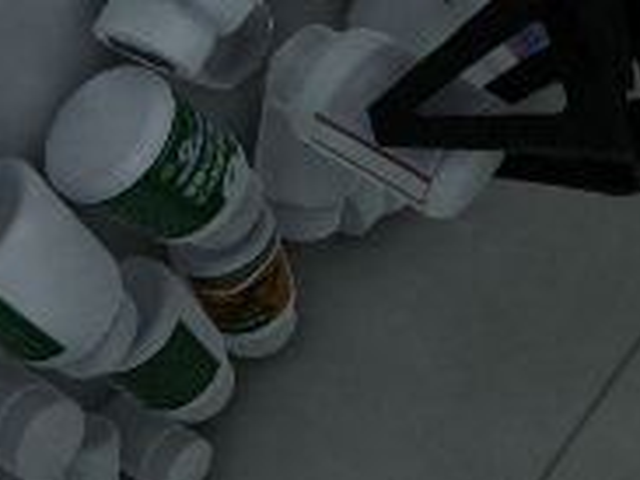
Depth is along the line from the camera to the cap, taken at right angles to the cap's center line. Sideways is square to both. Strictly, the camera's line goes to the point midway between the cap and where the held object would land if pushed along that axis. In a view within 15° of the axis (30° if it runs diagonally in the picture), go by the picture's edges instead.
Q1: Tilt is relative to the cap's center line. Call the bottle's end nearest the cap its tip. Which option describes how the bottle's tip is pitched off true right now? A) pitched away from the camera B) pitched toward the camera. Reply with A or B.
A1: B
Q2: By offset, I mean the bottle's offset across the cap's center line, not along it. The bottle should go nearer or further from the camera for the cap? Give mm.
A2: Further, 5 mm.
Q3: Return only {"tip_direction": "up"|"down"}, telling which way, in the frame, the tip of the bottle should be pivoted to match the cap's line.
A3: {"tip_direction": "down"}
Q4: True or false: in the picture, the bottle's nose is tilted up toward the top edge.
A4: True
